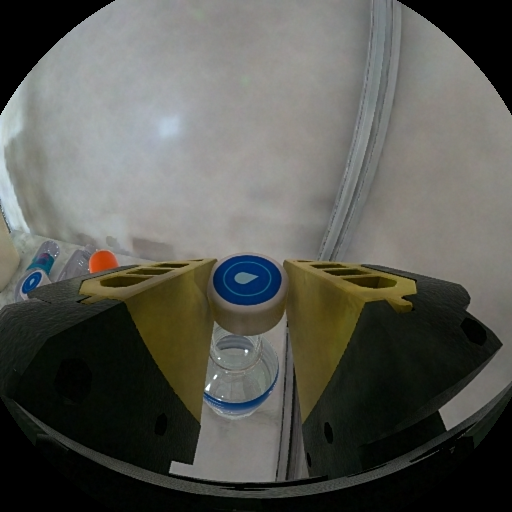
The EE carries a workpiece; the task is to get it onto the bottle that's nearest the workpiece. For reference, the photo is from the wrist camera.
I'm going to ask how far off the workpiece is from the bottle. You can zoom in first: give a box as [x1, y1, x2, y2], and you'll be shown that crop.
[190, 240, 330, 380]
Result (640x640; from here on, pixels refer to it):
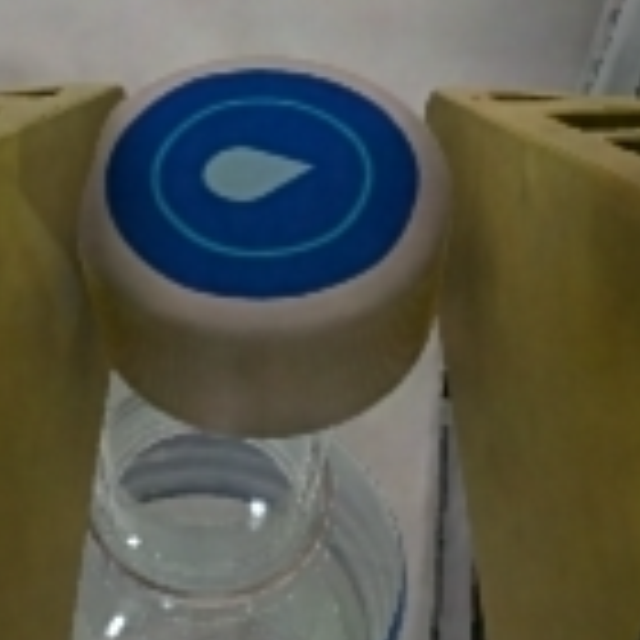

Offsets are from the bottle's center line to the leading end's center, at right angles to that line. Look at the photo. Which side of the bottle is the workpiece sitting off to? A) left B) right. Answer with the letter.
B

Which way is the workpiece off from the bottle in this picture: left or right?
right

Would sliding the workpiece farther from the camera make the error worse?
Yes

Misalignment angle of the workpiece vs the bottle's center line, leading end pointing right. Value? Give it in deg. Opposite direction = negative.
+4

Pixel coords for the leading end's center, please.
(263, 287)

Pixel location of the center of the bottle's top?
(207, 427)

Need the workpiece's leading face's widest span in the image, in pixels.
343 px

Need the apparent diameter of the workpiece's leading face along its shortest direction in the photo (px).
276 px

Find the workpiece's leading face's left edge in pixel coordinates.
(93, 280)

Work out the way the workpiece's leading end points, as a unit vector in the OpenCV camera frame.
[-0.02, 0.76, 0.65]

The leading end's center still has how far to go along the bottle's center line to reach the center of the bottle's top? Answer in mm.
22.7 mm

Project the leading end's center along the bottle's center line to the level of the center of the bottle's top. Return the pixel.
(250, 411)

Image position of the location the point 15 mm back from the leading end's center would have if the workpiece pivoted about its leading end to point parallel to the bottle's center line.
(275, 171)
